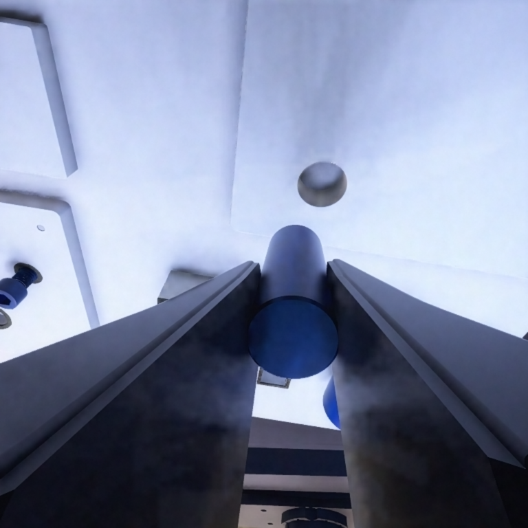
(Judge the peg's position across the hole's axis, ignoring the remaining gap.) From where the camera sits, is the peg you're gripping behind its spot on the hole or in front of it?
Behind
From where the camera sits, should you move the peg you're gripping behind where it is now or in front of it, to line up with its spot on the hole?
In front
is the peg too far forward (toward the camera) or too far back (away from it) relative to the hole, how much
too far back, 6.4 mm
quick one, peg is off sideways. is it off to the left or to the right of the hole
to the left
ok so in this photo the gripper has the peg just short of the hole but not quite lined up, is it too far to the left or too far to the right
too far to the left
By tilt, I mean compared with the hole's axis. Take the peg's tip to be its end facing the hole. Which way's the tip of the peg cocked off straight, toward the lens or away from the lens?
Away
